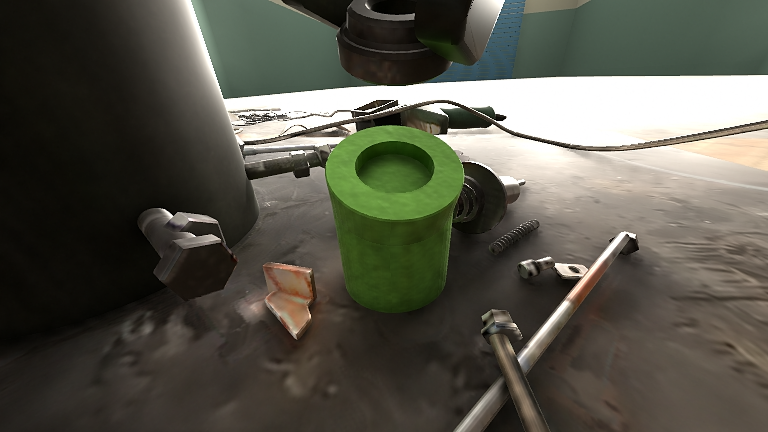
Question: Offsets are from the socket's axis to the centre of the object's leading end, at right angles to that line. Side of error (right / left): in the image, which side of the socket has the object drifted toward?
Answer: Left

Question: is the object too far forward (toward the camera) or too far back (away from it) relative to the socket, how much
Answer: too far back, 0.7 mm

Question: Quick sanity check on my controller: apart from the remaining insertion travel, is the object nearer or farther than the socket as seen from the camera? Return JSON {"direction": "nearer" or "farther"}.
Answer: {"direction": "farther"}

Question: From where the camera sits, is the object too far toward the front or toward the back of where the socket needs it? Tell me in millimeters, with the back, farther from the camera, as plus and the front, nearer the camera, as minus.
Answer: +0.7 mm

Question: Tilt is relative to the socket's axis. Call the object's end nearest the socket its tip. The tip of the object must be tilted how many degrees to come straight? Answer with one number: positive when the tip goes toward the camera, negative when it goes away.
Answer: +3°

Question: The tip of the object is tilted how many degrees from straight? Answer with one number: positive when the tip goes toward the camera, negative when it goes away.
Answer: -3°

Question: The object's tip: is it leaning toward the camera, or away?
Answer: away
